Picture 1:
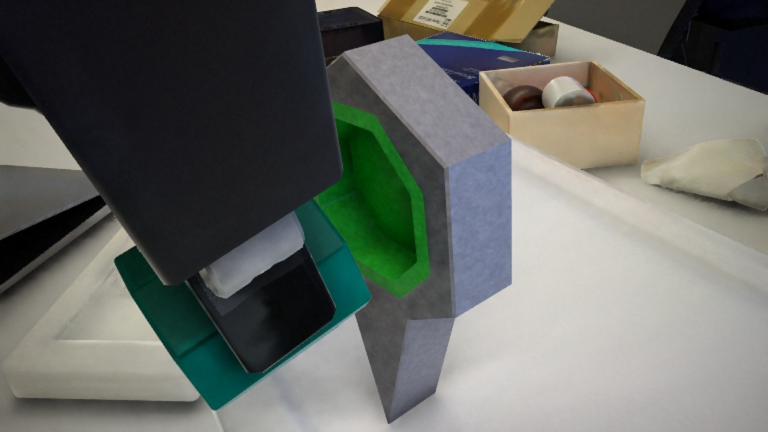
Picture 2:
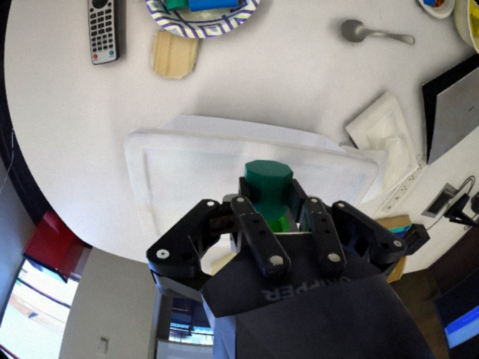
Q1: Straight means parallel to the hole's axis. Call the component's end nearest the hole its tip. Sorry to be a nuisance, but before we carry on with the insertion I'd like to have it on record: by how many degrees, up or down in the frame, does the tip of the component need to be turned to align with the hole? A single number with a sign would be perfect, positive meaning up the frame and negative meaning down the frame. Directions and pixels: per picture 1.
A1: -9.6°
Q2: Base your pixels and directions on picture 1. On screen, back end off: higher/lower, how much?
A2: Lower, 9.6°
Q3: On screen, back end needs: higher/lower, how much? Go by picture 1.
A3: Higher, 9.6°
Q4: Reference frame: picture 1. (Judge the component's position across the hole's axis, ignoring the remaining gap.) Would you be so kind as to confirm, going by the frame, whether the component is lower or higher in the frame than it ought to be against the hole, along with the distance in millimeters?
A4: Lower, 3.6 mm
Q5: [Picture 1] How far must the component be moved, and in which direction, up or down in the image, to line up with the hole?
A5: 3.6 mm up
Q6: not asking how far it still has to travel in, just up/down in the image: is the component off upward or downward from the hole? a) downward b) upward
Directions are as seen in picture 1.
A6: a
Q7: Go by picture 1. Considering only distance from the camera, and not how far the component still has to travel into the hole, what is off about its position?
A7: It is too far from the camera
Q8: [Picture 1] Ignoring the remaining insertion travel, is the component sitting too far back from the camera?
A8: Yes.
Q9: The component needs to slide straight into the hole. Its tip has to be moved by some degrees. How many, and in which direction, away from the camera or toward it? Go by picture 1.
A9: 12.0 degrees, away from the camera.
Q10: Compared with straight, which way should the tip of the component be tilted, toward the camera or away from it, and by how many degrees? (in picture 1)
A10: Away from the camera, 12.0°
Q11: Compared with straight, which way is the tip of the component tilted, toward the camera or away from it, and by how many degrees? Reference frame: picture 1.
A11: Toward the camera, 12.0°
